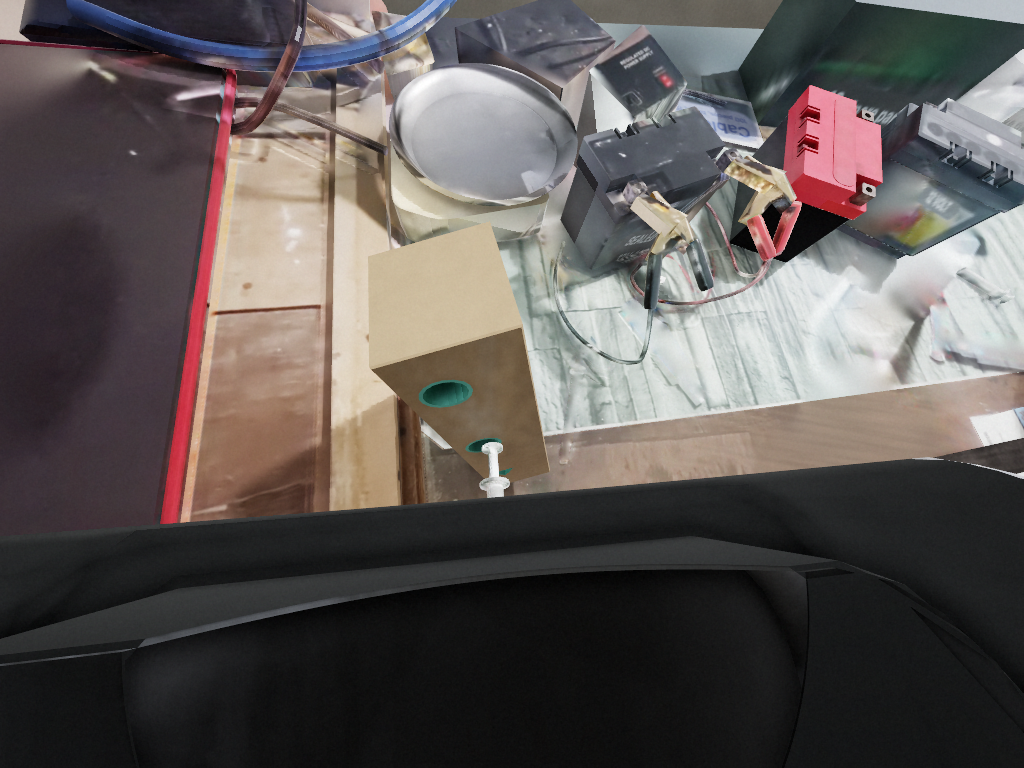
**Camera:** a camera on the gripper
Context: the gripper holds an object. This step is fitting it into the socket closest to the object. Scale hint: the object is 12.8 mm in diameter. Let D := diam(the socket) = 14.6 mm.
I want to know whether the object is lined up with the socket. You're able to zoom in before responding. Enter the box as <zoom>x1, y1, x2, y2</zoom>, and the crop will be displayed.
<zoom>440, 410, 540, 510</zoom>
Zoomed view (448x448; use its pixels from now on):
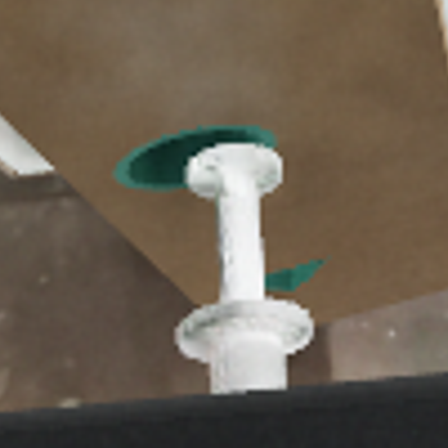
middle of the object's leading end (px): [234, 166]
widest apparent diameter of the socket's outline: 139 px
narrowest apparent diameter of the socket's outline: 48 px
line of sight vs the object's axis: 63°
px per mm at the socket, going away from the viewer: 3.3
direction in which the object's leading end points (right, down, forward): [-0.09, -0.78, 0.61]
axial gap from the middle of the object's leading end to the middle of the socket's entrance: 1.9 mm
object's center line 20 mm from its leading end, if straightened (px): [273, 356]
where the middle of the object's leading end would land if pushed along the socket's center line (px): [231, 150]

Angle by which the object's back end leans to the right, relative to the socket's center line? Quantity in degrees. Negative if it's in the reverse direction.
-7

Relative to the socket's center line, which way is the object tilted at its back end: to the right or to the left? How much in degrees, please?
left, 7°

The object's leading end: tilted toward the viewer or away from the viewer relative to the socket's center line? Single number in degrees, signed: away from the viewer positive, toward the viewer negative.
8

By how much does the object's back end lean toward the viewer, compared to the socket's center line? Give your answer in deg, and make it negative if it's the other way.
8
